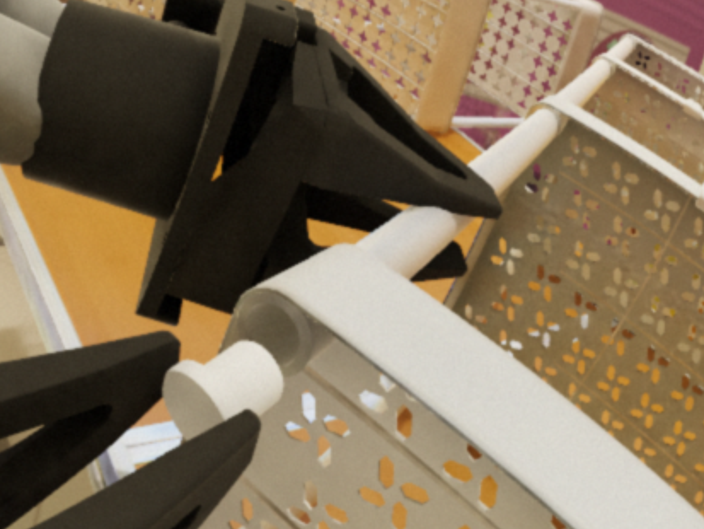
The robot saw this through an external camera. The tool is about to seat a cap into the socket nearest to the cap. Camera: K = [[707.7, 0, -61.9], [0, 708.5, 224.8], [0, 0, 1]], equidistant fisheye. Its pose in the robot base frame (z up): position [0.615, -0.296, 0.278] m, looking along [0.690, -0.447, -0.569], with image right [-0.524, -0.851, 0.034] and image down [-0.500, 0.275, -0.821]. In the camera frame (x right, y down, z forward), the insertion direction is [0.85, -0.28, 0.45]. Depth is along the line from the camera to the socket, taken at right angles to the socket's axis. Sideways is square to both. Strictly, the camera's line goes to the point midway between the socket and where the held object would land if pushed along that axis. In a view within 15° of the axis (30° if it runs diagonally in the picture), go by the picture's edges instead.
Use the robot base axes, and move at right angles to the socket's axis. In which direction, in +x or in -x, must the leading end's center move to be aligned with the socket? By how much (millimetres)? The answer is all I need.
+x, 7.1 mm
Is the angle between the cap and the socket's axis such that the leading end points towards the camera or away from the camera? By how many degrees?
Towards, 14 degrees
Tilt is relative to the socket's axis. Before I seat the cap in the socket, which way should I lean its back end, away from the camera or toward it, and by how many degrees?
Toward the camera, by 14 degrees.
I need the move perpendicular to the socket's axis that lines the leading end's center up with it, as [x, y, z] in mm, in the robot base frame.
[7.1, 0.0, -5.7]
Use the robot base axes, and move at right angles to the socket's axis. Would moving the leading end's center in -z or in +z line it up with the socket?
-z
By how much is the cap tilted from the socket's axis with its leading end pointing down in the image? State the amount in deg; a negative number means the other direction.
-2
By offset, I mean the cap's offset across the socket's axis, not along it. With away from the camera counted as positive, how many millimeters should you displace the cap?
8.1 mm
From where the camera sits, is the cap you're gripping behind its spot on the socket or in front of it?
In front
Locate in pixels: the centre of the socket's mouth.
x=271, y=335
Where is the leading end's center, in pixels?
x=259, y=369
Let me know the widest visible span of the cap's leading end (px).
71 px
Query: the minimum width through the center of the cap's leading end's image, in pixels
37 px
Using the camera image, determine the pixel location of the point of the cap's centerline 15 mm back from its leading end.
x=198, y=414
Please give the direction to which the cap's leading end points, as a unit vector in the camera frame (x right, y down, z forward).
[0.87, -0.42, 0.25]
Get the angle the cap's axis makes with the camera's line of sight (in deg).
59 degrees
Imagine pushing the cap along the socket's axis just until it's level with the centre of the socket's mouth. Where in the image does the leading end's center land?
x=307, y=334
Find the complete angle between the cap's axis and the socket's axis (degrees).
14 degrees
